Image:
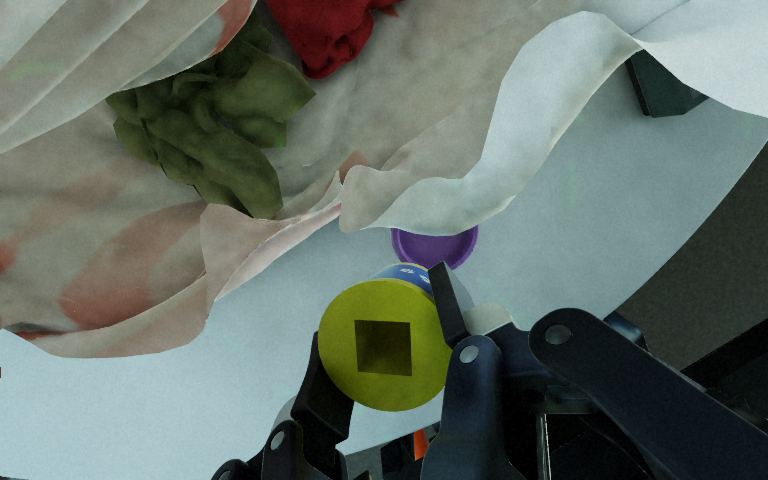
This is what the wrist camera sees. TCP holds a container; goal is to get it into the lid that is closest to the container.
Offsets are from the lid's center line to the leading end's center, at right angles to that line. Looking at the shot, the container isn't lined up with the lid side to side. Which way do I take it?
Right
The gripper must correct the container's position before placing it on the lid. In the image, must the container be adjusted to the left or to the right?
To the right
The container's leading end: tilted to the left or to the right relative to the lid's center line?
Right
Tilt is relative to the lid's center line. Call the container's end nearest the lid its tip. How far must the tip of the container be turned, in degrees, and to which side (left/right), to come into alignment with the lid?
17 degrees, left
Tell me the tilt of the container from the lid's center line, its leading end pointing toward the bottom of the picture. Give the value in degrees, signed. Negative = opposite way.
3
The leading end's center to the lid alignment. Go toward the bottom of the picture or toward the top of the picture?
Up
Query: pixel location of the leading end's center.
(406, 300)
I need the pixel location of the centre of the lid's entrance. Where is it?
(435, 233)
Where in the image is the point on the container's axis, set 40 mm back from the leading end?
(390, 342)
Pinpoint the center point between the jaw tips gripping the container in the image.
(391, 310)
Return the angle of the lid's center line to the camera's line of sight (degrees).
19°
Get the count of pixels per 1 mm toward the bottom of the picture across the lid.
1.7
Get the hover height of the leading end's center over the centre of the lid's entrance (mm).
32 mm
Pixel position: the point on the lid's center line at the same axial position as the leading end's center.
(453, 248)
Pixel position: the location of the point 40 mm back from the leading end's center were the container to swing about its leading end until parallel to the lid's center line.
(424, 347)
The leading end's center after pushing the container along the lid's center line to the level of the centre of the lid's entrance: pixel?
(397, 276)
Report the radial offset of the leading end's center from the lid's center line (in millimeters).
33 mm
